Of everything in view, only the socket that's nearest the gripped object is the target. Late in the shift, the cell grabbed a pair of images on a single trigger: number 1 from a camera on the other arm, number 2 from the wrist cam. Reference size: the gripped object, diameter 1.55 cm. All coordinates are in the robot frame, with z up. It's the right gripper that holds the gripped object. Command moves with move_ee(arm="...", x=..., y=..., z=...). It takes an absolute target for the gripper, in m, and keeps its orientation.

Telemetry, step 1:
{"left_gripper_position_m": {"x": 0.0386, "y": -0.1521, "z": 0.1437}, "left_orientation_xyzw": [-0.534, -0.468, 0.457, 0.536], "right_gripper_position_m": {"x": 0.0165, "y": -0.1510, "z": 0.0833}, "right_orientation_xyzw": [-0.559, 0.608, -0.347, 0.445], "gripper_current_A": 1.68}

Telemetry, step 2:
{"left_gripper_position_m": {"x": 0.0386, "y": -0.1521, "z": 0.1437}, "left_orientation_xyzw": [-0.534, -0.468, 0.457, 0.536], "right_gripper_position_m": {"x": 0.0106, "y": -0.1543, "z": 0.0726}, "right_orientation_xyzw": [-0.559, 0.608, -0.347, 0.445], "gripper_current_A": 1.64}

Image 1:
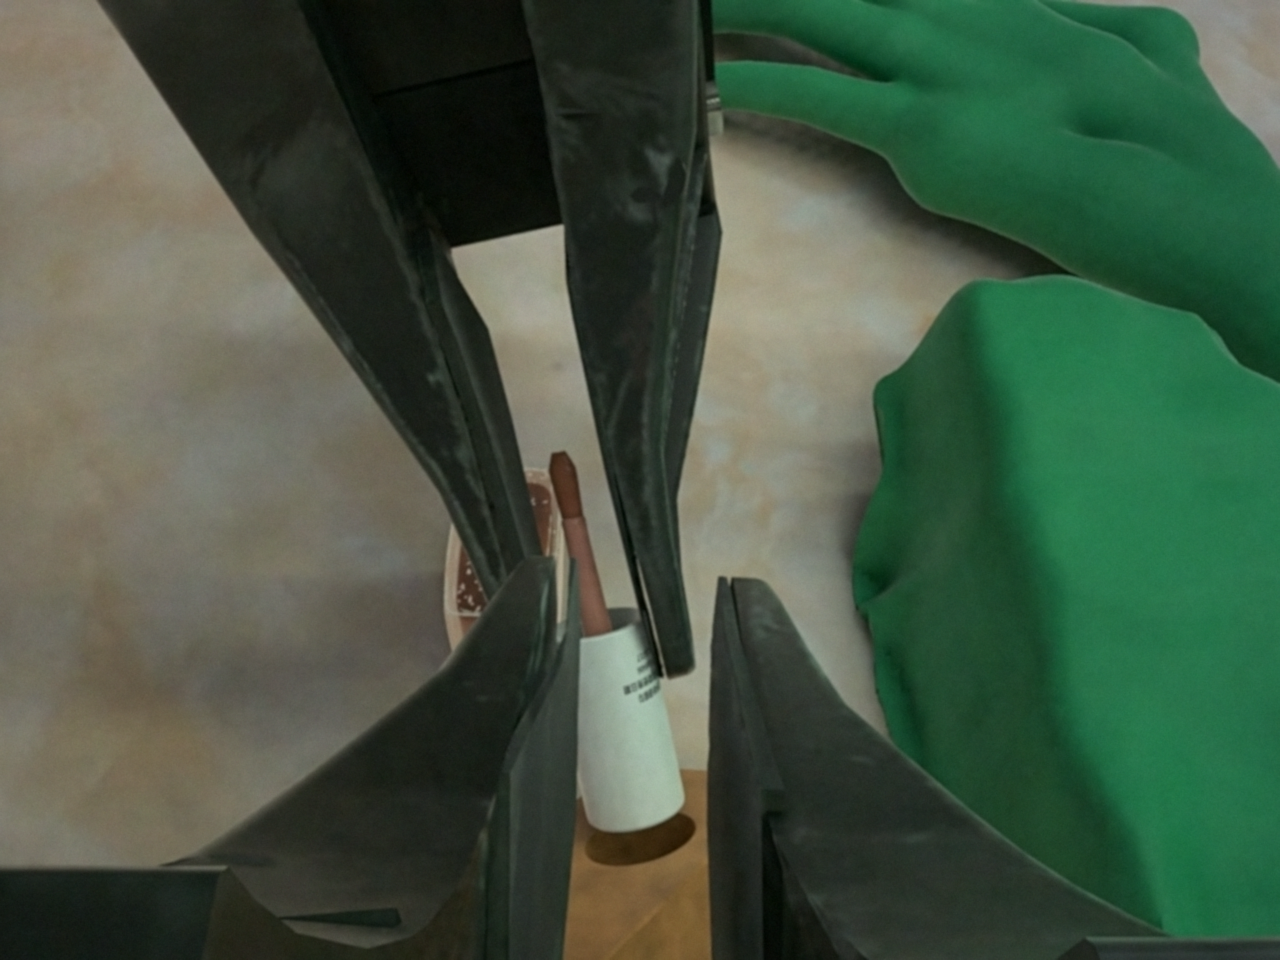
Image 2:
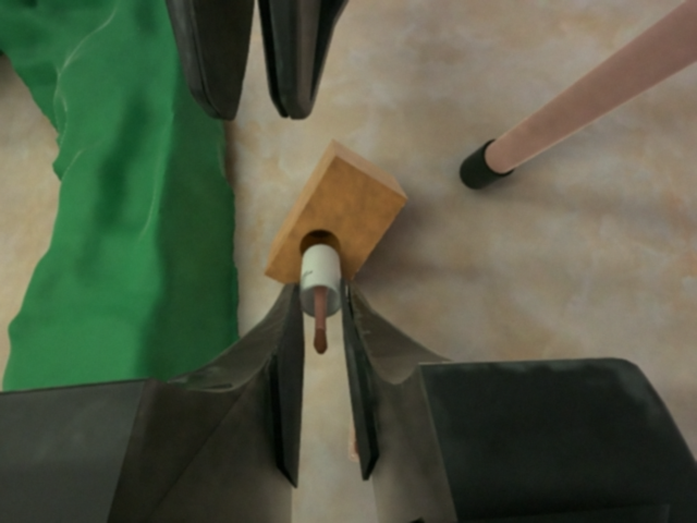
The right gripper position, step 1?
{"x": 0.0165, "y": -0.1510, "z": 0.0833}
